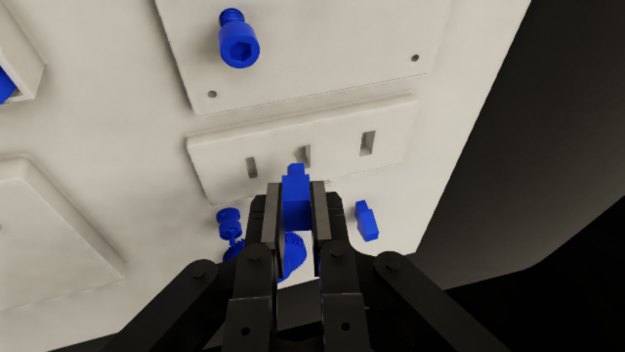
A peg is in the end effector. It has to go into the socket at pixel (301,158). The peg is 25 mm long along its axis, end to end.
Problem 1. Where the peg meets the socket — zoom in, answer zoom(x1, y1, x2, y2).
zoom(220, 70, 380, 230)
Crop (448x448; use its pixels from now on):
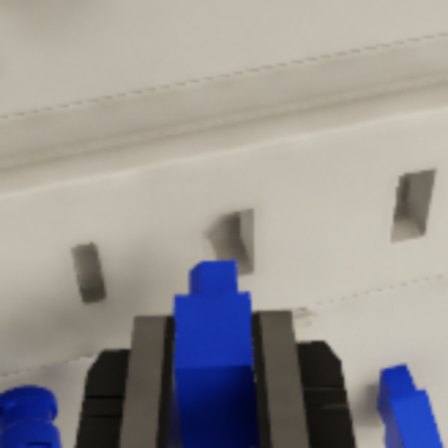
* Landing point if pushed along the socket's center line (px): (192, 226)
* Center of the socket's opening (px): (228, 248)
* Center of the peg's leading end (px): (215, 295)

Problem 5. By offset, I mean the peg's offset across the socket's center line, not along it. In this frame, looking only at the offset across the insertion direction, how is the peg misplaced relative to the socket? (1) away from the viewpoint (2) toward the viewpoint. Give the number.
2

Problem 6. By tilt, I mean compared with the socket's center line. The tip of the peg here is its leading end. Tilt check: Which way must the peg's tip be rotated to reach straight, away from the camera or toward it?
The tip must be rotated 9° toward the camera.
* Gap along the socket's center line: 17.0 mm

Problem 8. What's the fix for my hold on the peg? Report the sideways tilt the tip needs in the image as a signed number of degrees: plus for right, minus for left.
-12°

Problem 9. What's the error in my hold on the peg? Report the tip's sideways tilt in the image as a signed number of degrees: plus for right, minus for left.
12°
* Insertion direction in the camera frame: [-0.27, -0.75, 0.60]
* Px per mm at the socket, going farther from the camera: 3.4
